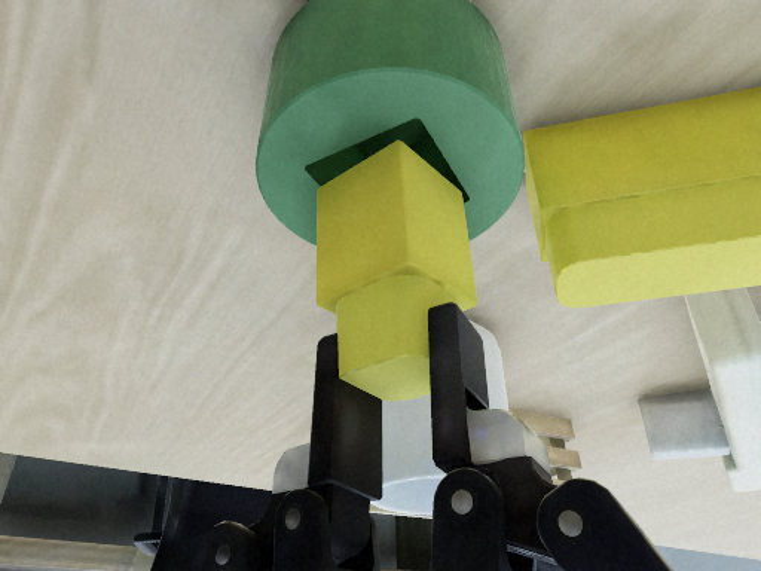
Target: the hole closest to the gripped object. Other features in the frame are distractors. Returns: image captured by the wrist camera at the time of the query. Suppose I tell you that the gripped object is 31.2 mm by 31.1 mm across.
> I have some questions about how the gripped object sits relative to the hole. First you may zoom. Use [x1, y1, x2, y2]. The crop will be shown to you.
[210, 90, 600, 480]
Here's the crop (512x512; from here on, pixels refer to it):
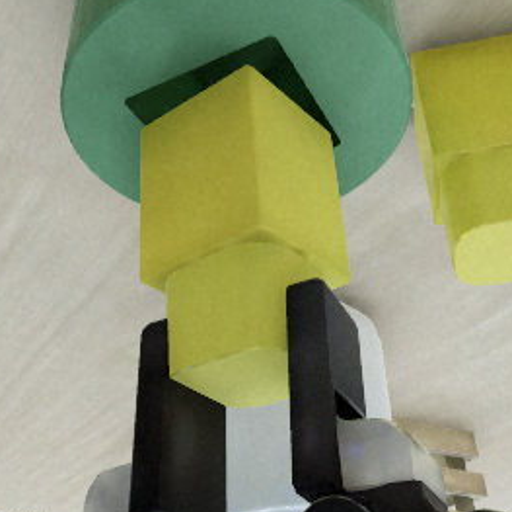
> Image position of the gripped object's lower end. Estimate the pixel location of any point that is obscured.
(236, 131)
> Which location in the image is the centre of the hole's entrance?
(236, 123)
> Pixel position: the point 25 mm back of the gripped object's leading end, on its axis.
(243, 227)
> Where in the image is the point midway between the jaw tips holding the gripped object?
(248, 321)
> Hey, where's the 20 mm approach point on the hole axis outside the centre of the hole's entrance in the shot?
(237, 192)
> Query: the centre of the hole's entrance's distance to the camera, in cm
17.0 cm
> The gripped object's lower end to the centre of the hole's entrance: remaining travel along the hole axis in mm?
2 mm
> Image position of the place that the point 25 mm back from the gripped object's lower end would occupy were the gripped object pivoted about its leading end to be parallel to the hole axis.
(238, 221)
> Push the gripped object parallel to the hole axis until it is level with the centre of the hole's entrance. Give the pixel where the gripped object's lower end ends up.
(236, 125)
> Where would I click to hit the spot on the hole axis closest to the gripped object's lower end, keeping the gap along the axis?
(236, 129)
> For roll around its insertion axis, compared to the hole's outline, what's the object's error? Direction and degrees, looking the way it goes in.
Counterclockwise 11°
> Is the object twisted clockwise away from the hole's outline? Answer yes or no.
No
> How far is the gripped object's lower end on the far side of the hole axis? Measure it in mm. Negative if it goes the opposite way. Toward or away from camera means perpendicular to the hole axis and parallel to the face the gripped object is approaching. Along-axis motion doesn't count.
1
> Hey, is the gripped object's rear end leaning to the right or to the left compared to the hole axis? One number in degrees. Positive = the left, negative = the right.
-2
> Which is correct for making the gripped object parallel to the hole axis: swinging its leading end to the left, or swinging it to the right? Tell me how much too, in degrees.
2° right
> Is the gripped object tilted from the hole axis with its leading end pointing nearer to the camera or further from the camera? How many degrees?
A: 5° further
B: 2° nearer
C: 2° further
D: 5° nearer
D
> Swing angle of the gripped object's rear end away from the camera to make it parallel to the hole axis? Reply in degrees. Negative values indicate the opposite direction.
-5
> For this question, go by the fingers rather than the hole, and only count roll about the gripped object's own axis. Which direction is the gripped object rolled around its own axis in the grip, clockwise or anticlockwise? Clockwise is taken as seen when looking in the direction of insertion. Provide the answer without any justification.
anticlockwise
